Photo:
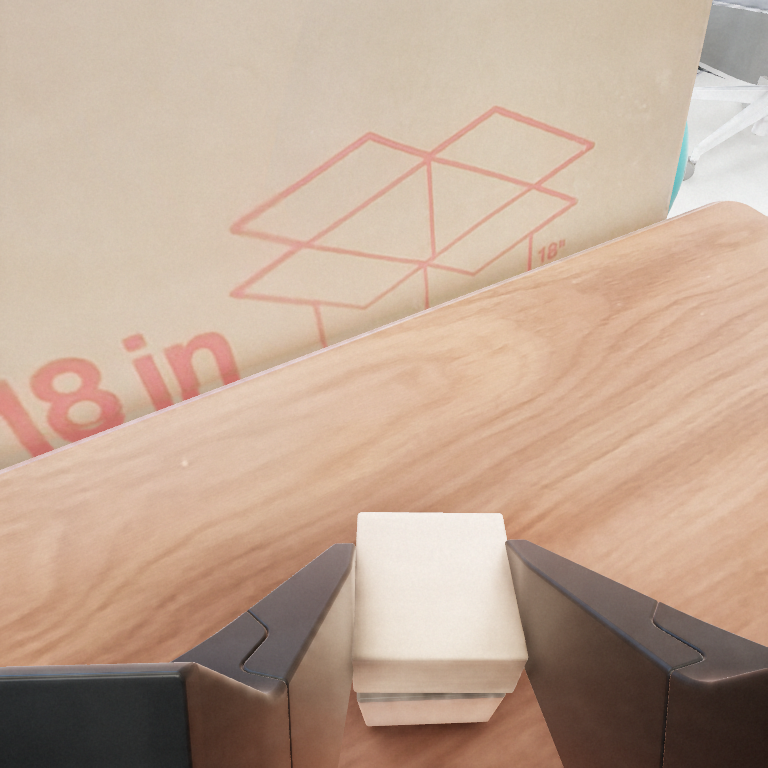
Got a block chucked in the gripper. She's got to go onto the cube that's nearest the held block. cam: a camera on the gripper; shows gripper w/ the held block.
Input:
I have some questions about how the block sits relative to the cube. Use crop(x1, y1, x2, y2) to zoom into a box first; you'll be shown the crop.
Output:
crop(220, 438, 550, 768)
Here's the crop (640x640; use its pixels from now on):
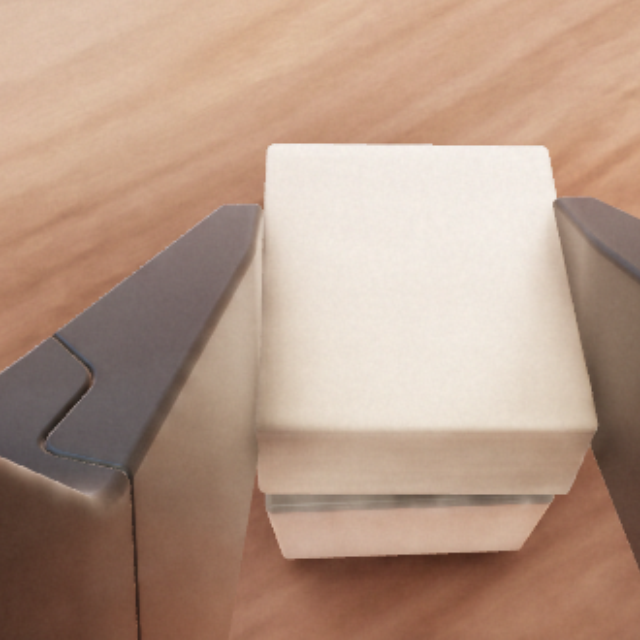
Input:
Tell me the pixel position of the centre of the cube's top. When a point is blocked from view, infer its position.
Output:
[400, 353]
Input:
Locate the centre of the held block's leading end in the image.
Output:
[406, 346]
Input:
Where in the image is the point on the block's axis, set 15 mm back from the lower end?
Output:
[415, 273]
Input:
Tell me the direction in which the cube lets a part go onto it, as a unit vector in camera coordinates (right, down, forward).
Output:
[0.01, 0.63, 0.78]
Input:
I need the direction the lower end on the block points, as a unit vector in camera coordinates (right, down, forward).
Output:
[0.00, 0.74, 0.67]
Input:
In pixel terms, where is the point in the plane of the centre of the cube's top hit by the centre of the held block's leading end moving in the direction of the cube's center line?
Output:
[404, 358]
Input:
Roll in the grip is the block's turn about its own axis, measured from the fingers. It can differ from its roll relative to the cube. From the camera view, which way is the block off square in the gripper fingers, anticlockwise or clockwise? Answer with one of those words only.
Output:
clockwise
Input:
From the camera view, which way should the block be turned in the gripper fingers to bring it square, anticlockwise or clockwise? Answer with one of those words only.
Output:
anticlockwise
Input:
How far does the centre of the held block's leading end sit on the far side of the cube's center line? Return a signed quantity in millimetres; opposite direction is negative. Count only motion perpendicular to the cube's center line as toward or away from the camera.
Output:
-0.4
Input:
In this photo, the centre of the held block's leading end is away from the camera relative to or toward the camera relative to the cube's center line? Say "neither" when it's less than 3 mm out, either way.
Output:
neither
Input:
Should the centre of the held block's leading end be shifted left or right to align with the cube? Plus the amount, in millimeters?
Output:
Left, 0.4 mm
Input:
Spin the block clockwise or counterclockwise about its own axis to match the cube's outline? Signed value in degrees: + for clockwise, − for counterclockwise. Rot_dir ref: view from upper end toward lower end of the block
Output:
-1
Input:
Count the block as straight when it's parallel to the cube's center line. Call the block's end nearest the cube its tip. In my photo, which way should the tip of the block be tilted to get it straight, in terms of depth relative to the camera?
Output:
Away from the camera
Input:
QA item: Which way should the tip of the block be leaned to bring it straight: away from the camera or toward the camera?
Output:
The tip should be leaned 9° away from the camera.
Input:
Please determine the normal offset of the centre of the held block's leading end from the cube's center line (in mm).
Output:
0.6 mm
